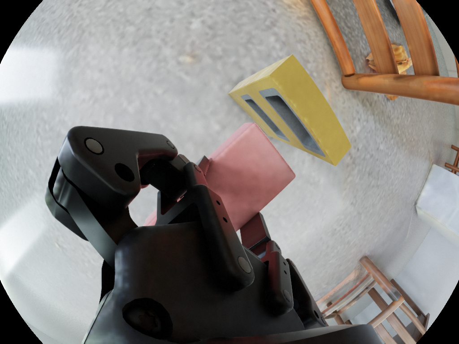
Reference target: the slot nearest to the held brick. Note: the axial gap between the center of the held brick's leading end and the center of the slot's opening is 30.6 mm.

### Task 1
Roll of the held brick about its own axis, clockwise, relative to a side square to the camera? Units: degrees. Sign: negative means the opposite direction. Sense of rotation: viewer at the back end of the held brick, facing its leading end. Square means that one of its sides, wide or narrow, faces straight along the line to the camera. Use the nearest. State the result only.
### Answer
+22
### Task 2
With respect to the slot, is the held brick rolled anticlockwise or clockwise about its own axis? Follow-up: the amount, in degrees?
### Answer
3° anticlockwise
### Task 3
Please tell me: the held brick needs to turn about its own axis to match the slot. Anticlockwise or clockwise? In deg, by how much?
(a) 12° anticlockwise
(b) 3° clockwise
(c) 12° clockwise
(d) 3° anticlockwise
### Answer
b
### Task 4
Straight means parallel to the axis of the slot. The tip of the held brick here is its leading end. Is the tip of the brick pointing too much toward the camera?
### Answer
No
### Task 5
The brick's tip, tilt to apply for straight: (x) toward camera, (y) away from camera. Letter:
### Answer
x
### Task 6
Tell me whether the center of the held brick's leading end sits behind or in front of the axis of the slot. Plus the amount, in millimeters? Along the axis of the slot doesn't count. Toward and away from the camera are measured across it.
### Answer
Hard to tell from this view: somewhere between 15.0 mm in front and 2.0 mm in front. A closer look or another angle would help.
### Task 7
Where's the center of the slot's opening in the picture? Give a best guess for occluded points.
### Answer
(293, 123)
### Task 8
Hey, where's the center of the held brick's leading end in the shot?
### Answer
(272, 148)
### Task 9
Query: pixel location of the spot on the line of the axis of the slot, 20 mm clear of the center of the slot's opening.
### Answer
(278, 139)
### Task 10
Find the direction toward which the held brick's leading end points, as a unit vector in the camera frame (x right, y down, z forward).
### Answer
[0.73, -0.68, -0.05]
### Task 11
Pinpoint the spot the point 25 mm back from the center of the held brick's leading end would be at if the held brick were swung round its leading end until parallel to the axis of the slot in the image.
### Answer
(251, 169)
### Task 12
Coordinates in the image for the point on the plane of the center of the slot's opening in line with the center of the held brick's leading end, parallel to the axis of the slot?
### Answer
(295, 123)
